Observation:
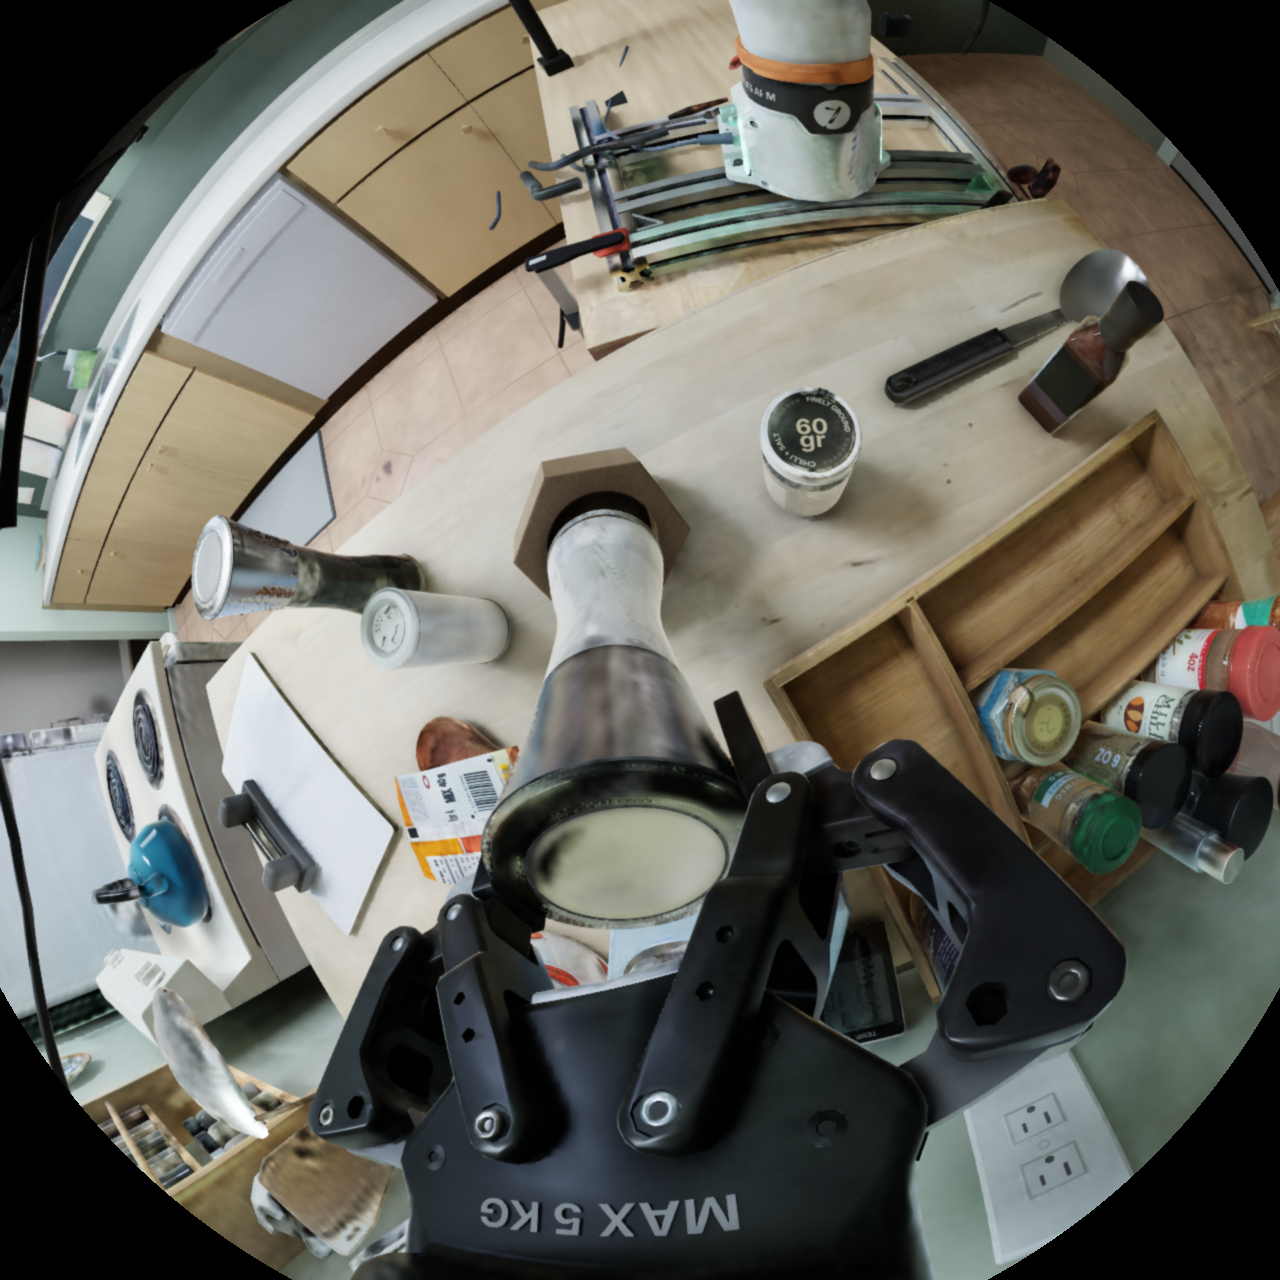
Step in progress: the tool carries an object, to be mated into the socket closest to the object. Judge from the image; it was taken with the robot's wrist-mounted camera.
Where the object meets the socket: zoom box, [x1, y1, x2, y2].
[340, 250, 990, 900]
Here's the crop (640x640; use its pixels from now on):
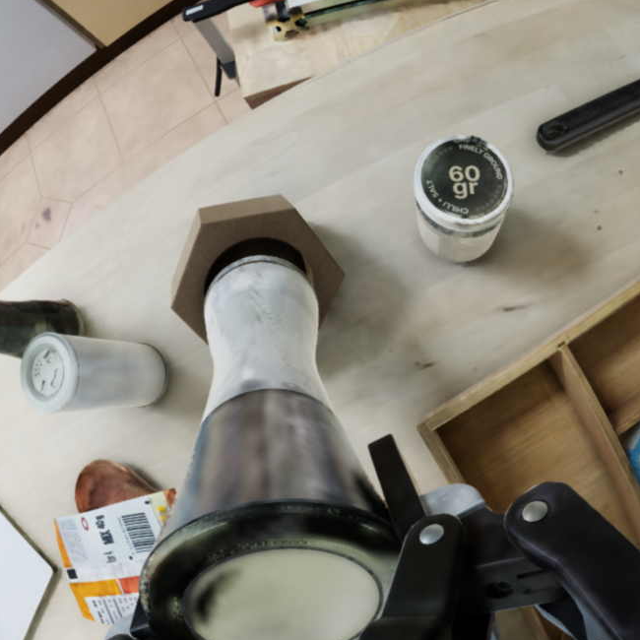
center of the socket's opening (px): (259, 290)
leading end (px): (261, 310)
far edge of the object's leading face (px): (280, 359)
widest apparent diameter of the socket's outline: 111 px
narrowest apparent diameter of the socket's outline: 100 px
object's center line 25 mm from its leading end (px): (262, 328)
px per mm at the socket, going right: 1.7
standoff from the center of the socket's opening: 16.6 mm
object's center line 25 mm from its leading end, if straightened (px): (269, 330)
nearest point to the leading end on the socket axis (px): (264, 301)
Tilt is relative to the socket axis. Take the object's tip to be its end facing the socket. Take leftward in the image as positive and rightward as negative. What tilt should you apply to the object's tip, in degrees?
6.1°
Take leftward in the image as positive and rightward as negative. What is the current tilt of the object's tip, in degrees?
-6.1°
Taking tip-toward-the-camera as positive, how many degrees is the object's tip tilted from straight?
-6.3 degrees
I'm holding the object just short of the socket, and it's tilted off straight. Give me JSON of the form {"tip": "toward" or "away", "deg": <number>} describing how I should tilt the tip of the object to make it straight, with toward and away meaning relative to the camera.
{"tip": "toward", "deg": 6.3}
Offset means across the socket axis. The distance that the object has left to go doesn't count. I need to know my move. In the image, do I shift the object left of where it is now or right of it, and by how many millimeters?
Right of it, 3.4 mm
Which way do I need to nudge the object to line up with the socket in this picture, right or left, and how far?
Right, 3.4 mm
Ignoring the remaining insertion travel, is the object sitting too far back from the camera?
Yes.
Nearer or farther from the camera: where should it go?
nearer
